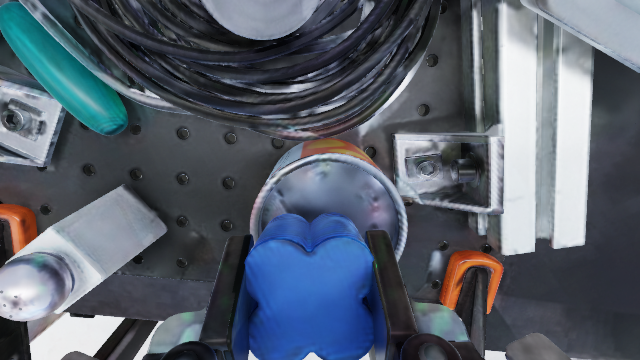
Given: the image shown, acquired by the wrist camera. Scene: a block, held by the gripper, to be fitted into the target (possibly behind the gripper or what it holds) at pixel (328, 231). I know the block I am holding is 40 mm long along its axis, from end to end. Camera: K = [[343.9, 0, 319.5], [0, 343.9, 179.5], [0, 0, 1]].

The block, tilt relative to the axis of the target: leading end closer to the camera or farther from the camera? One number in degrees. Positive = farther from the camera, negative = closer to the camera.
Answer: 10

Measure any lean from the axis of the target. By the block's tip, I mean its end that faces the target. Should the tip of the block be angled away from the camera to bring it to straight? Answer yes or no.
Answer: no

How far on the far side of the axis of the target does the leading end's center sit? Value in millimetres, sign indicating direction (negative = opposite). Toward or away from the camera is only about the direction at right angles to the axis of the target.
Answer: 7.9

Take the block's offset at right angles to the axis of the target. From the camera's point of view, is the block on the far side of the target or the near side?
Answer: The far side

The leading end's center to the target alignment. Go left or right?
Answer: Right

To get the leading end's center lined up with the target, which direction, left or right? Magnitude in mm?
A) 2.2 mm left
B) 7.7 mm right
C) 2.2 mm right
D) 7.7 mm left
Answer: B

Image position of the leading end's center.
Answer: [311, 259]

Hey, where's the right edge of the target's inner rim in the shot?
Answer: [399, 227]

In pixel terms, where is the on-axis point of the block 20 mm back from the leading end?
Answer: [310, 277]

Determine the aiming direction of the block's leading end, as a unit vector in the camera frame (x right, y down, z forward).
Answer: [-0.02, -0.07, 1.00]

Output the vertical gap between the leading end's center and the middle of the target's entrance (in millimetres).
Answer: 7.9

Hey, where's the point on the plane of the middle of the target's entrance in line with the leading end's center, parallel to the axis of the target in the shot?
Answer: [311, 250]

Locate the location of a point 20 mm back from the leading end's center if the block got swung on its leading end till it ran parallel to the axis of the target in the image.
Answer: [310, 287]

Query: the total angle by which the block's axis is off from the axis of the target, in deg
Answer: 10
